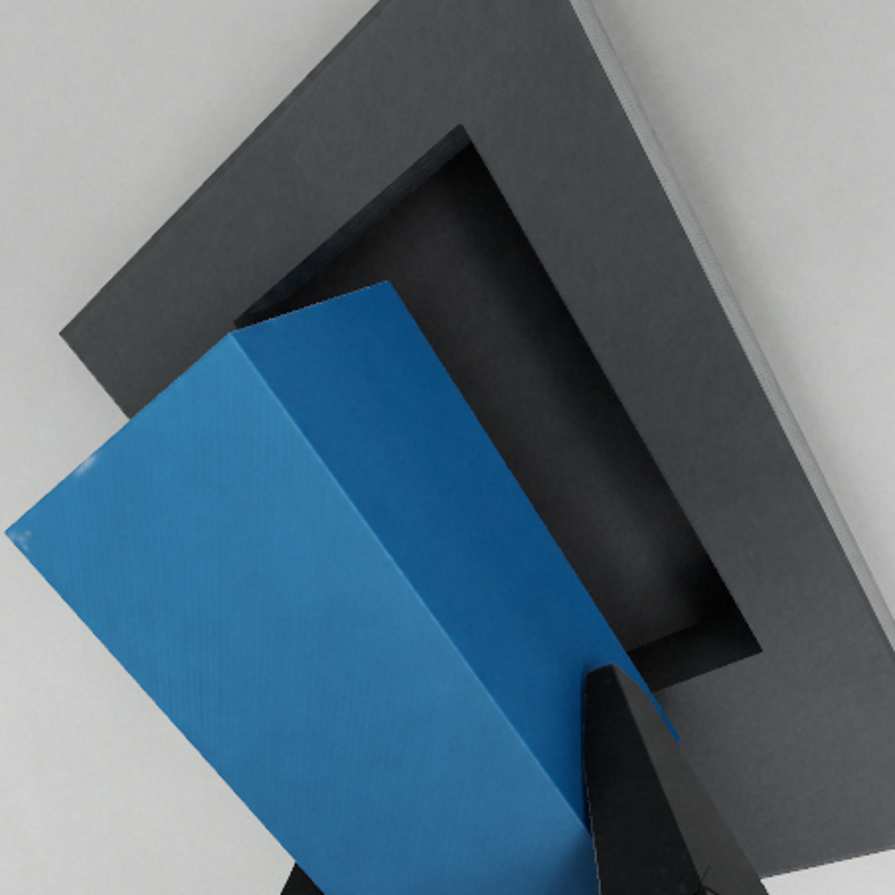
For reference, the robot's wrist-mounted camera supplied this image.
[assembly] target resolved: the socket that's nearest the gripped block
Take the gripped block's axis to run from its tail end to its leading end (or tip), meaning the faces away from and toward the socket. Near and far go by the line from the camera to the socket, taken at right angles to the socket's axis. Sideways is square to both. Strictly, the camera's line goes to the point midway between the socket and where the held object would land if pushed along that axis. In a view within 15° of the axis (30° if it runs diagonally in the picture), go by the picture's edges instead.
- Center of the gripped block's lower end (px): (443, 587)
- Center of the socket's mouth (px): (506, 491)
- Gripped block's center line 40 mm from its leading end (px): (341, 741)
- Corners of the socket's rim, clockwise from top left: (232, 322), (461, 122), (763, 651), (535, 735)
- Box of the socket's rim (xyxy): [232, 122, 763, 735]
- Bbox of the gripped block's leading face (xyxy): [198, 278, 680, 805]
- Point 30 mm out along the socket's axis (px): (450, 589)
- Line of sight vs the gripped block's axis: 32°
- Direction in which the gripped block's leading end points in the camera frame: [0.26, -0.50, 0.83]
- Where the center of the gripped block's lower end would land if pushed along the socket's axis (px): (448, 579)
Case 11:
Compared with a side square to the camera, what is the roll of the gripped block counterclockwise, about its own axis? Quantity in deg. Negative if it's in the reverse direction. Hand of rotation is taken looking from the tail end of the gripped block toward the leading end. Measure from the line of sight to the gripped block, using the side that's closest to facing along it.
-25
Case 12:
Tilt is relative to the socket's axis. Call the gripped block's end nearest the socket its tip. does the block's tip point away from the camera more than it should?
yes
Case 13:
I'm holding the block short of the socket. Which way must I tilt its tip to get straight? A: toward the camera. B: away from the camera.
A
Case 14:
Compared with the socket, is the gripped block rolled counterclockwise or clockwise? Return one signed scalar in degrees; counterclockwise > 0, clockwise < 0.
0
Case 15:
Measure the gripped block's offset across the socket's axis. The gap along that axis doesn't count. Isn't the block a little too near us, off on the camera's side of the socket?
No
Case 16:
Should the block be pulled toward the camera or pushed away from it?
pulled
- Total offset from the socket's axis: 18.3 mm
